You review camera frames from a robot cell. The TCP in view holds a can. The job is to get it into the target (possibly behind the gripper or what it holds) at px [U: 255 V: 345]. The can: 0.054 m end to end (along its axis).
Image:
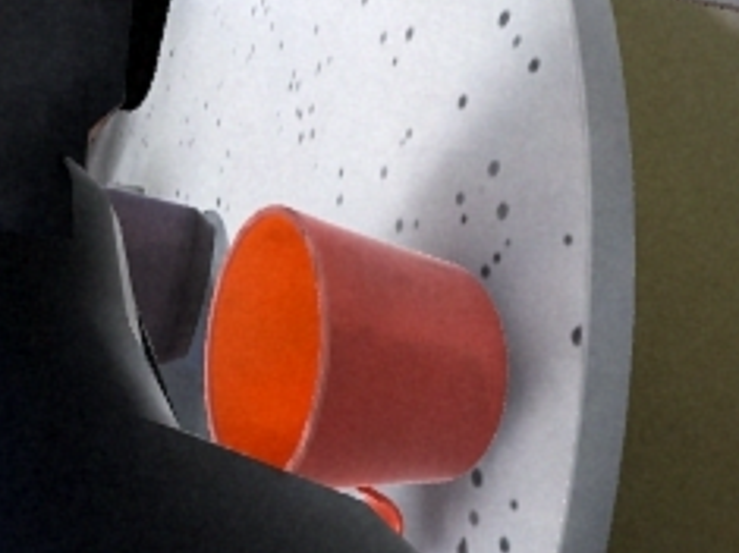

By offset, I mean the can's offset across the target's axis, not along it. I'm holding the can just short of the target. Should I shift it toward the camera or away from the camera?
I should shift it away from the camera.

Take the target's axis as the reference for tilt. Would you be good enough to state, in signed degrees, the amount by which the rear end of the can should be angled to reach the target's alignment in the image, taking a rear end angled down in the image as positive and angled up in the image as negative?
+6.6°

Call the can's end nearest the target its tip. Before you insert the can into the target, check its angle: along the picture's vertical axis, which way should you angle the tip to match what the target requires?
Up

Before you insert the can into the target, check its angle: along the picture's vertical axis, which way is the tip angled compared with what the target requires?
Down

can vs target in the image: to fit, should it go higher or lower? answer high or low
low

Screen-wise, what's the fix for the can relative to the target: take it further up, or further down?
Take it further down on the screen.

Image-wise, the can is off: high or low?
High

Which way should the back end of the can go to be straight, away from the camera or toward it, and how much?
Toward the camera, 14.3 degrees.

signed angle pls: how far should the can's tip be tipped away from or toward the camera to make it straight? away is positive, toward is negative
+14.3°

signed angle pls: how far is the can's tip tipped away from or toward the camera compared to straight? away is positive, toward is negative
-14.3°
